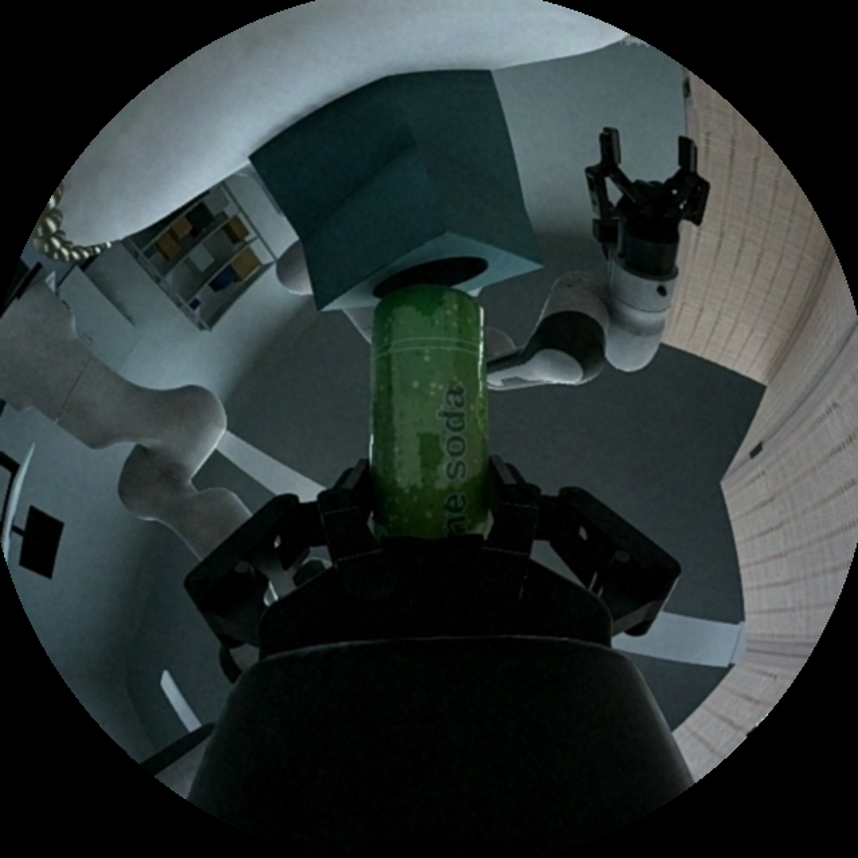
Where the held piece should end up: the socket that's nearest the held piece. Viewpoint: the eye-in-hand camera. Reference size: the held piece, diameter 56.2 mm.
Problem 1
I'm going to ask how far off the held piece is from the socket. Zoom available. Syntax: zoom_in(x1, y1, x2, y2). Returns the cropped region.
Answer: zoom_in(280, 190, 690, 600)
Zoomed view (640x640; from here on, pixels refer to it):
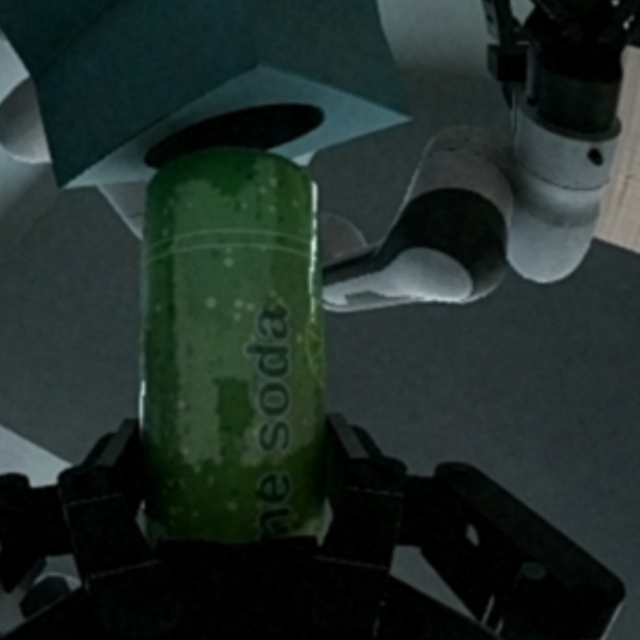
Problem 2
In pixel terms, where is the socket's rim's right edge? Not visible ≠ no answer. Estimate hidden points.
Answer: [325, 118]
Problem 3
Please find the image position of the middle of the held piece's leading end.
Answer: [230, 180]
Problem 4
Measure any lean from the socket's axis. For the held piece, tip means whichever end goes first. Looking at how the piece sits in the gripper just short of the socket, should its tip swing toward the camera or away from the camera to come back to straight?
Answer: Its tip should swing 17° toward the camera.
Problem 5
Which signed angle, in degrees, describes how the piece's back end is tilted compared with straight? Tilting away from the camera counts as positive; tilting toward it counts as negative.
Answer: -17°
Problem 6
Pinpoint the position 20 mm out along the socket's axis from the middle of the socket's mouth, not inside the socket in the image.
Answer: [251, 196]
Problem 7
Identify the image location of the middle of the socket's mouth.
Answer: [235, 139]
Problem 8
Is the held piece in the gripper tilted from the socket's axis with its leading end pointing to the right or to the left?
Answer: right
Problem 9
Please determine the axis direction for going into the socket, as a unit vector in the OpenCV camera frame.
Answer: [-0.26, -0.94, -0.21]
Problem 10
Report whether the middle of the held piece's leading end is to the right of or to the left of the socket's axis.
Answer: left
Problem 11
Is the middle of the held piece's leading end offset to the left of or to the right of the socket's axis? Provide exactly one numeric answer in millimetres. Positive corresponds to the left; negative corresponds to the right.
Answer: 5.2
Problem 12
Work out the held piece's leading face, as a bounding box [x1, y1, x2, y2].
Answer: [155, 143, 305, 208]
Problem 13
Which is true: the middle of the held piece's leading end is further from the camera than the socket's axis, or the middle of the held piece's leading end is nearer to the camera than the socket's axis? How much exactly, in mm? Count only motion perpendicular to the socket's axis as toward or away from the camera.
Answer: Hard to tell from this view: somewhere between 1.0 mm nearer and 11.0 mm further. I'd look again from closer, or from another side.
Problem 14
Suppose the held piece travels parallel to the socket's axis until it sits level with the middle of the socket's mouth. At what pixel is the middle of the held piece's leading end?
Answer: [220, 146]
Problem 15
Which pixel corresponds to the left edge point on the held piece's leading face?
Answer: [158, 186]
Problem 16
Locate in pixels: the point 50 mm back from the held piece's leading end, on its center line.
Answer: [232, 328]
